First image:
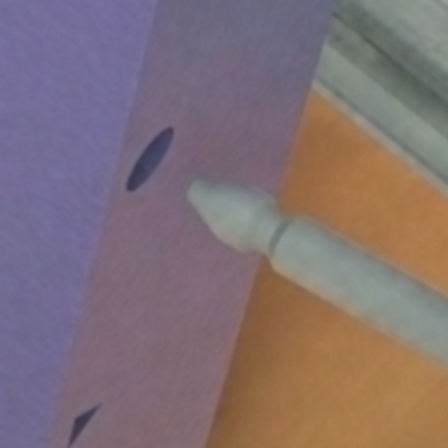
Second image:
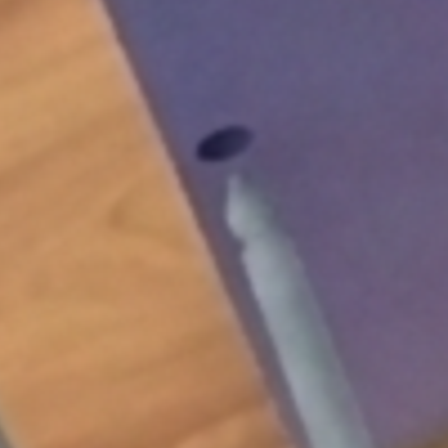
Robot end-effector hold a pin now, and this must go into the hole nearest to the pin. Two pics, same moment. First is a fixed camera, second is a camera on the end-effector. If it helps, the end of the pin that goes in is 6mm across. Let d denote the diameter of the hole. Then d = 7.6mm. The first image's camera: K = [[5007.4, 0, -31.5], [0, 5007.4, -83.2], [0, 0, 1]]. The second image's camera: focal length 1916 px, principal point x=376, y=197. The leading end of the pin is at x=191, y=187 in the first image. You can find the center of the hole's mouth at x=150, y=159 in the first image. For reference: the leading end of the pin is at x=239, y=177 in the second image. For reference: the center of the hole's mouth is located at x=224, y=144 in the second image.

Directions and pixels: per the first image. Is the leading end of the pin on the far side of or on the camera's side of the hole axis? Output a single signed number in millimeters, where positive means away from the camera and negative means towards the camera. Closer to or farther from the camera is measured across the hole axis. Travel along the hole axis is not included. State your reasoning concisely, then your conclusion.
The first image: leading end at x=191, y=187, hole at x=150, y=159
The second image: leading end at x=239, y=177, hole at x=224, y=144
Let g be the gap along the axis, d the offset away from the first image's camera, and s the offset downward in the first image
s ≈ -0.1 mm
In the first image it looks 4.8 mm out along the axis: 0.97 g + 0.26 d = 4.8
In the second image it looks 0.2 mm across the axis (right is positive): 0.57 d - 0.82 s = 0.2
Solving: g = 4.9 mm, d = 0.2 mm
Answer: 0.2
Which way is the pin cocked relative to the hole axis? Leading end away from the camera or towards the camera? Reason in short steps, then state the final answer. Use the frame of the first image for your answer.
If it were straight, the pin would be seen about 75° from end-on
It's seen about 68° from end-on
Its tail end leans 75 - 68 = 7° towards the camera, so its leading end points away from the camera
Answer: Away
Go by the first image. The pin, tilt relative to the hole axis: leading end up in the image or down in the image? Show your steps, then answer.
Leading end at x=191, y=187
20 mm back along its center line: x=363, y=284
If it were straight, that would be at x=359, y=305
The difference has a component of 19.1 px up in the image
At about 10.6 px/mm, that's 19.1 / 10.6 = 1.8 mm
Its tail end leans asin(1.8 / 20) = 5° that way, so its leading end points down in the image
Answer: Down
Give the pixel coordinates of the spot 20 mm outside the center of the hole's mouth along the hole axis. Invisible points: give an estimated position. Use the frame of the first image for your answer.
x=317, y=276
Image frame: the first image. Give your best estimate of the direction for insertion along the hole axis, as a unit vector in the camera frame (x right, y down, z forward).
[-0.78, -0.54, 0.32]
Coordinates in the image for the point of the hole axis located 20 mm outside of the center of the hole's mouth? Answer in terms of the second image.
x=278, y=282
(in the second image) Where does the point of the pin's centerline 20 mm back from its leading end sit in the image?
x=288, y=305
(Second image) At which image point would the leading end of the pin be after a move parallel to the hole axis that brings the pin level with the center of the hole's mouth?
x=226, y=144
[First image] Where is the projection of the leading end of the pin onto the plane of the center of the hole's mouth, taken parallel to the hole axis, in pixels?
x=151, y=159
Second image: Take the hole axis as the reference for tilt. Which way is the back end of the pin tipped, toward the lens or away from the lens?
Toward the lens
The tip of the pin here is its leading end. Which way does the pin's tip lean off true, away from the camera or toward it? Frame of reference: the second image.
Away
